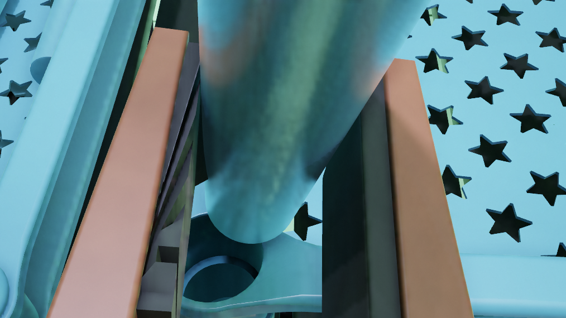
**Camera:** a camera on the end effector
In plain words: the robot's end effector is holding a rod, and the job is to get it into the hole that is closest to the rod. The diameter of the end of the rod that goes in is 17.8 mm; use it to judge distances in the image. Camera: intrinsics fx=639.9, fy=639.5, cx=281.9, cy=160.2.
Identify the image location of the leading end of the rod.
(250, 200)

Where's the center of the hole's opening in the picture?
(212, 254)

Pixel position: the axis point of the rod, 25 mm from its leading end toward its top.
(262, 157)

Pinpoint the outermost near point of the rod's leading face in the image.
(256, 245)

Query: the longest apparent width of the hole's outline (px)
103

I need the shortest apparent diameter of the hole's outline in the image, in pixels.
88

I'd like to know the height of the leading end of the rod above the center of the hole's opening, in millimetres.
5

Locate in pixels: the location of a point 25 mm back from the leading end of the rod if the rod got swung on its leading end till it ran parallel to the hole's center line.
(242, 113)

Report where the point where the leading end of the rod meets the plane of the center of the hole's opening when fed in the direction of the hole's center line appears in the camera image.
(252, 215)

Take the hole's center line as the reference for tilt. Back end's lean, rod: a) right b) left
a

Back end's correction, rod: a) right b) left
b

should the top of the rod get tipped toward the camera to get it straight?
no

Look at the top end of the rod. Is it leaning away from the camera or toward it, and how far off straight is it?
Toward the camera, 20 degrees

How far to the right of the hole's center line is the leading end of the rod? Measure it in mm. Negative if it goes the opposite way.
+9

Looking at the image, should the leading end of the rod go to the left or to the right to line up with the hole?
Left

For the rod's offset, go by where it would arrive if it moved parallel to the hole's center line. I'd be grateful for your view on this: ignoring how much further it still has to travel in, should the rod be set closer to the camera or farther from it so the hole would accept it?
closer

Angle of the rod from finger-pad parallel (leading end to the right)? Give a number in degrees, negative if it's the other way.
0
